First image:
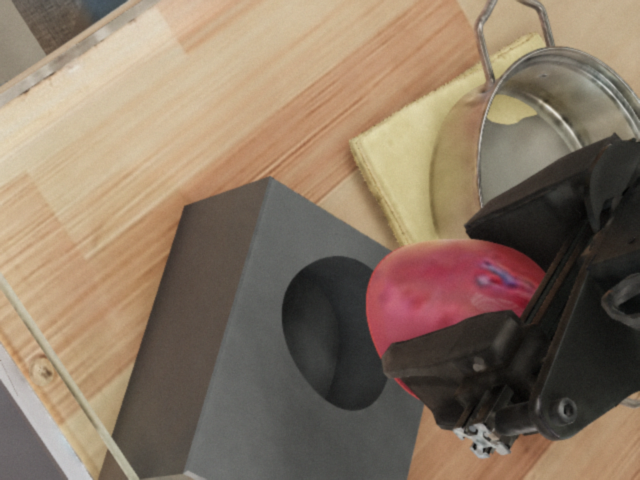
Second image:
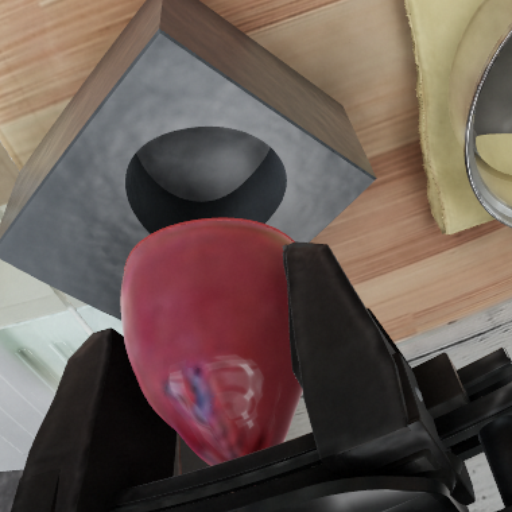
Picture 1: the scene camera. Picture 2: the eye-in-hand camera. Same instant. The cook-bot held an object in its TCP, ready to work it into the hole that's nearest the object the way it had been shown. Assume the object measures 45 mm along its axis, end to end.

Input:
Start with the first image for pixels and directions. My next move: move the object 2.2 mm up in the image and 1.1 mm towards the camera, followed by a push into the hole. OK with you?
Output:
Yes. It's already straight, so go ahead.
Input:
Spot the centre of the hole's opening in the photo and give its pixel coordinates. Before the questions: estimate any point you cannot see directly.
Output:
(343, 331)
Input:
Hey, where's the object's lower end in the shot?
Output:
(425, 322)
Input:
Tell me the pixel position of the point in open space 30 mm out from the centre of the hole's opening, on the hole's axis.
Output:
(416, 315)
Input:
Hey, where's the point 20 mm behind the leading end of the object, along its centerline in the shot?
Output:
(479, 312)
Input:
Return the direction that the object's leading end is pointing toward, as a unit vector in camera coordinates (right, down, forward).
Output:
[-0.64, 0.16, 0.75]
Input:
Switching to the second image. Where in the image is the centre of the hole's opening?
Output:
(205, 195)
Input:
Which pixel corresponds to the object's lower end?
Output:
(215, 287)
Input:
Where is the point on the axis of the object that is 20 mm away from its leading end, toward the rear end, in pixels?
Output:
(221, 358)
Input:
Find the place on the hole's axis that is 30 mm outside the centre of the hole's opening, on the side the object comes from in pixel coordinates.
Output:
(210, 275)
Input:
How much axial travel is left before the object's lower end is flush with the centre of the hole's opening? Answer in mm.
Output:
31.7 mm
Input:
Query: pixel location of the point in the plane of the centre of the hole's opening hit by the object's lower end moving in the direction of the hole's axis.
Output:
(209, 202)
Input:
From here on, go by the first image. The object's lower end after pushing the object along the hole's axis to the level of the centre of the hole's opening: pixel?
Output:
(347, 338)
